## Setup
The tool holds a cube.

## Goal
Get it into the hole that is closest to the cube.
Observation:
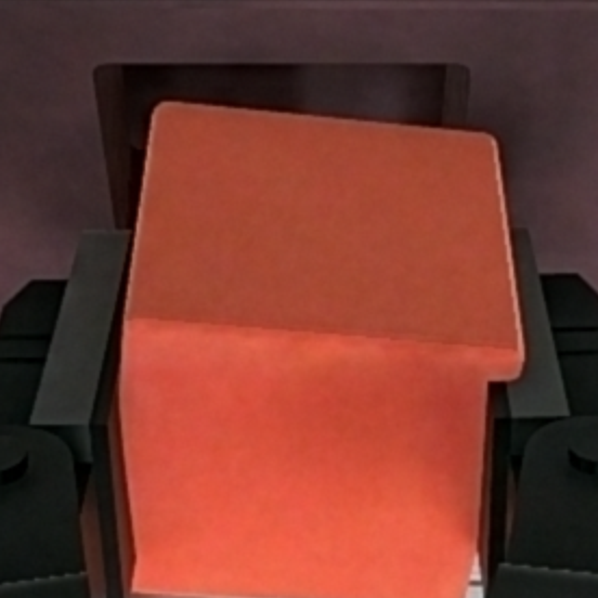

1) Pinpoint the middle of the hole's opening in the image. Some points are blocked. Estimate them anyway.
(285, 182)

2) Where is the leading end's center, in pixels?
(309, 248)

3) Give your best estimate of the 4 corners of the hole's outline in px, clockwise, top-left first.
(90, 63), (472, 63), (448, 282), (123, 285)

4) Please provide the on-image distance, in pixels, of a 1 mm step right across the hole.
9.0

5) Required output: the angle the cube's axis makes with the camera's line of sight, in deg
38.0

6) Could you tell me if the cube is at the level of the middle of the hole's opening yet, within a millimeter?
no

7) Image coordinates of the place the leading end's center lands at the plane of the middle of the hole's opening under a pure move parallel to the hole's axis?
(309, 179)

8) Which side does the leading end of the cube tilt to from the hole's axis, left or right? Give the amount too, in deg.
1.0° right

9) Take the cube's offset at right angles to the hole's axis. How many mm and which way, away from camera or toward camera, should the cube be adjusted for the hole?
0.6 mm away from the camera.

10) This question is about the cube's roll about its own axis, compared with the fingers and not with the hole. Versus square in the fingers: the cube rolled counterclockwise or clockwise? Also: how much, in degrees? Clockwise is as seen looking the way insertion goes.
7.3° clockwise

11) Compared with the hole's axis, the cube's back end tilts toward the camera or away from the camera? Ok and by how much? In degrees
15.6° toward

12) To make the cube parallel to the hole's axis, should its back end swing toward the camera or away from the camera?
away

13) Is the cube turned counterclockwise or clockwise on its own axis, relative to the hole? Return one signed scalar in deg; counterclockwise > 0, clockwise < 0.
-6.2

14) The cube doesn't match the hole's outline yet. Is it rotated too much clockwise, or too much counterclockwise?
It's rotated too much clockwise.

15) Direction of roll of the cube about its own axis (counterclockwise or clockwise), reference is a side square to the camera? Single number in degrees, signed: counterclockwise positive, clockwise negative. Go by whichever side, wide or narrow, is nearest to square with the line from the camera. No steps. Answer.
-5.6

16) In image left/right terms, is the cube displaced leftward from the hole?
No

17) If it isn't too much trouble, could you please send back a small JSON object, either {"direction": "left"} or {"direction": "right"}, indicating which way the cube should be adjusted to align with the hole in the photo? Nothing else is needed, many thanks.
{"direction": "left"}
